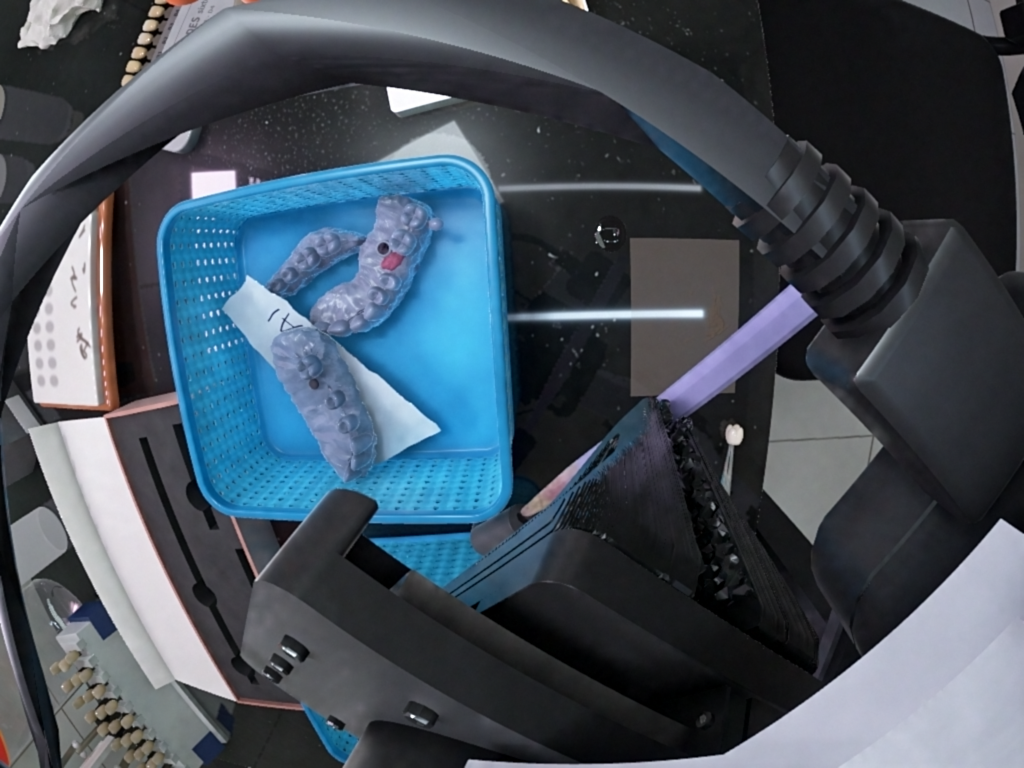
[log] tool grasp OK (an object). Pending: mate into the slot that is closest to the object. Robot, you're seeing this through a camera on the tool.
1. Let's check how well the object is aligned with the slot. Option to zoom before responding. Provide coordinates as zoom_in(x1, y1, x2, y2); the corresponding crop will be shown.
zoom_in(490, 450, 590, 550)
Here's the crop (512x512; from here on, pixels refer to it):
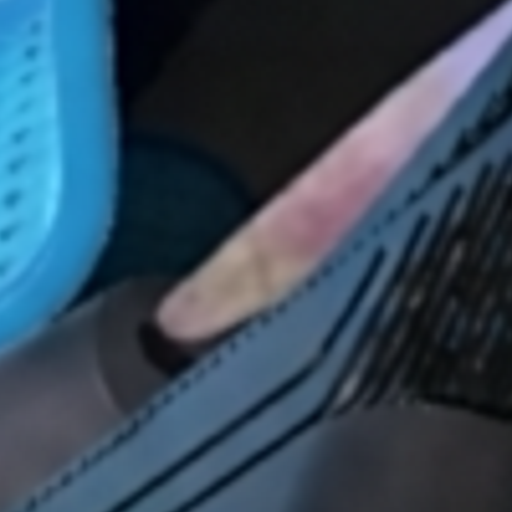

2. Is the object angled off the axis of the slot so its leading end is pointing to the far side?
yes

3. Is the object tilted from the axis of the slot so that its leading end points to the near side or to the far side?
far side

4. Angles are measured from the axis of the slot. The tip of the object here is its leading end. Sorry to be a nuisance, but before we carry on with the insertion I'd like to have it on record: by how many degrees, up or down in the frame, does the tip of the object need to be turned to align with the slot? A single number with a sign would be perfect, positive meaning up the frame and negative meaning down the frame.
+3°

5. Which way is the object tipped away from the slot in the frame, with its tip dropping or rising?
dropping

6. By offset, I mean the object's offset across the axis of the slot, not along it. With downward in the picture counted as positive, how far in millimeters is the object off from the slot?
-2 mm

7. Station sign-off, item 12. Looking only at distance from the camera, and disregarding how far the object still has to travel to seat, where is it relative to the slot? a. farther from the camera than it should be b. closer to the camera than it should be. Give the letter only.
a

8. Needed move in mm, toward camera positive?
1 mm
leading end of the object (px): x=169, y=331
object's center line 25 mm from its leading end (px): x=333, y=218
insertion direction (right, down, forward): [-0.55, 0.49, 0.67]
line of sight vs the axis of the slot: 40°
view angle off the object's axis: 33°
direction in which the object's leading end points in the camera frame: [-0.44, 0.51, 0.74]
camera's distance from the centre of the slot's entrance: 20.4 cm
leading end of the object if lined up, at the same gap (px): x=176, y=359
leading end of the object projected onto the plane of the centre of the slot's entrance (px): x=166, y=332
